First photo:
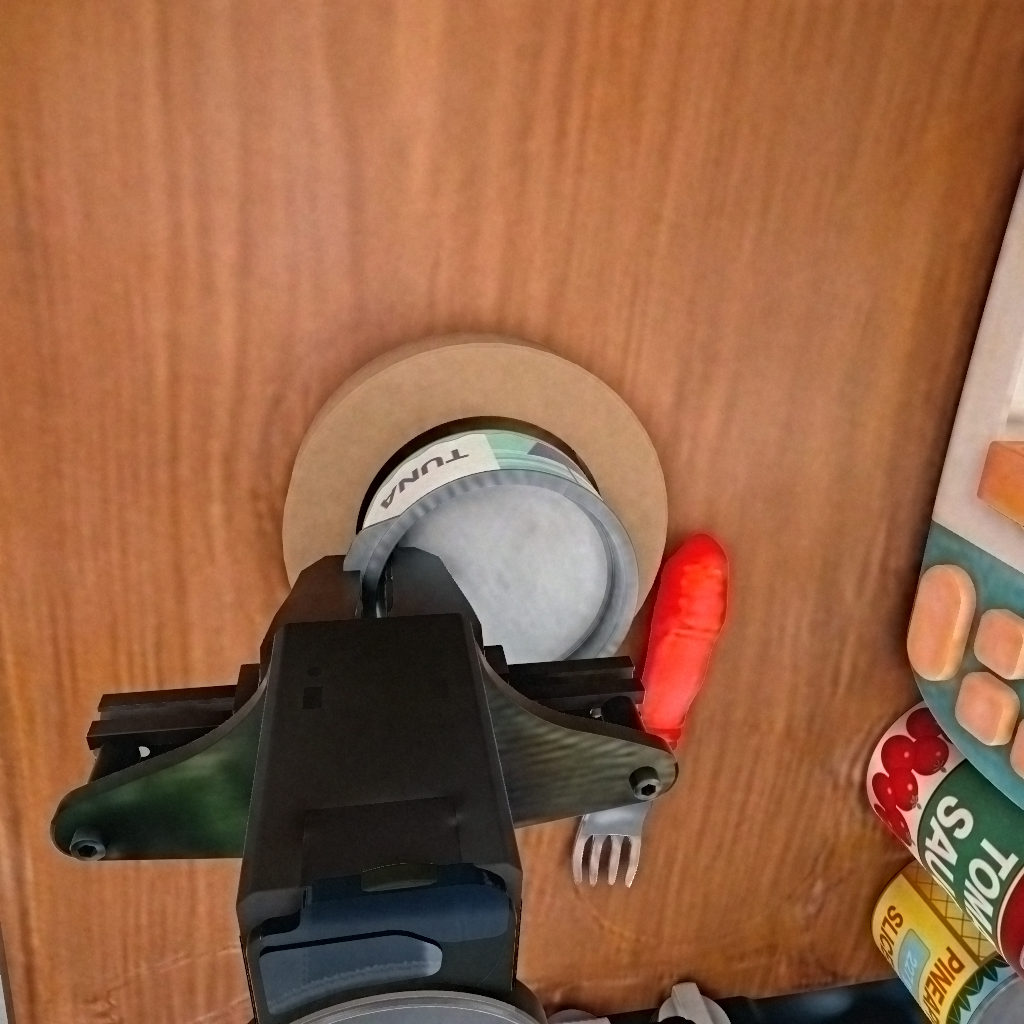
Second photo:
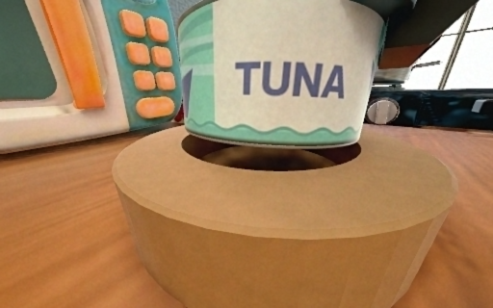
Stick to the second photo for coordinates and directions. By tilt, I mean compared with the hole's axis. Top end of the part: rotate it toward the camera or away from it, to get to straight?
Toward
